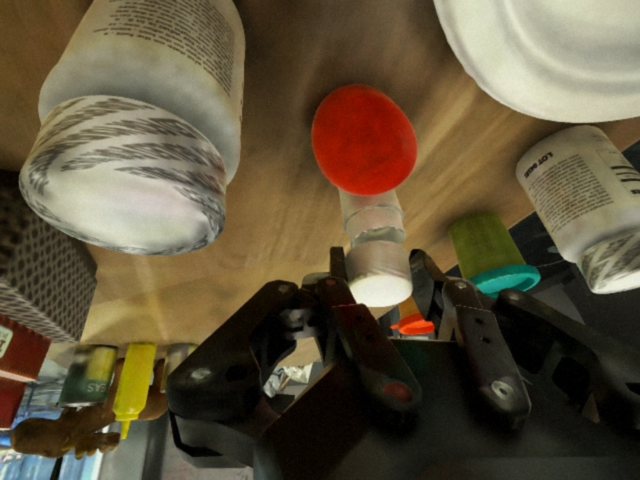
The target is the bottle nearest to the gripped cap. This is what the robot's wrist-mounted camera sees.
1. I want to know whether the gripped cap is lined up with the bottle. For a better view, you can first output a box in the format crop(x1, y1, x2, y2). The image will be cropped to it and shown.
crop(310, 200, 420, 310)
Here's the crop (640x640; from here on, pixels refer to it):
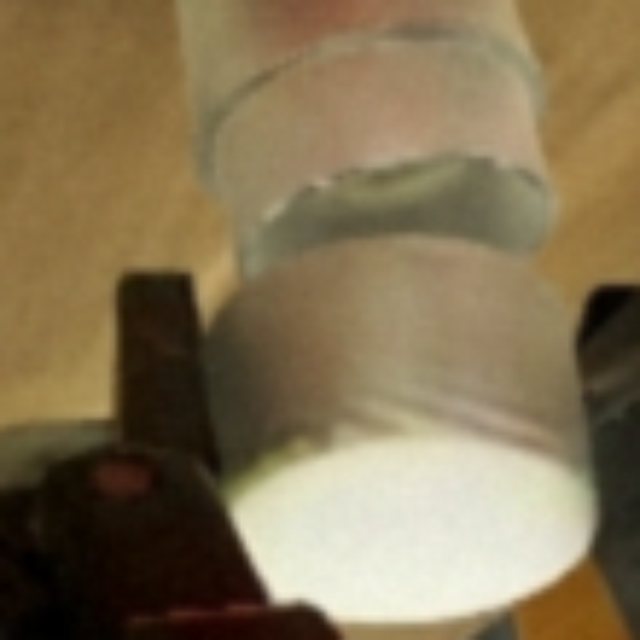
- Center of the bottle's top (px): [394, 246]
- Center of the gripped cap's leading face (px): [383, 347]
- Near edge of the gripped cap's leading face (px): [361, 236]
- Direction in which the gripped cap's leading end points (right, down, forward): [0.02, -0.78, 0.62]
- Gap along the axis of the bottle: 8.5 mm
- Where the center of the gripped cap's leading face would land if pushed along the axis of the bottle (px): [366, 266]
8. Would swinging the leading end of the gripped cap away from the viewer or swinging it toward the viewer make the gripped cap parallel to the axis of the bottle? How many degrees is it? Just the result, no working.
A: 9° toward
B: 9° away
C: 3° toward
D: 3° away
A
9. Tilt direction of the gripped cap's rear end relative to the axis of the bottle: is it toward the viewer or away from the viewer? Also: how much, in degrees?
9° toward
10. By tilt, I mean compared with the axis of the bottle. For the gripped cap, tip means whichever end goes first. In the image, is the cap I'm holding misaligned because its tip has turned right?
Yes
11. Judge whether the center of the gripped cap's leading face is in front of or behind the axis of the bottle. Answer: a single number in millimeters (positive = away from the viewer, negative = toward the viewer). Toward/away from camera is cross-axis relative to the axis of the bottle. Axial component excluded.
2.8
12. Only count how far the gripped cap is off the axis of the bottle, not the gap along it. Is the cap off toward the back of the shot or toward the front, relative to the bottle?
Toward the back
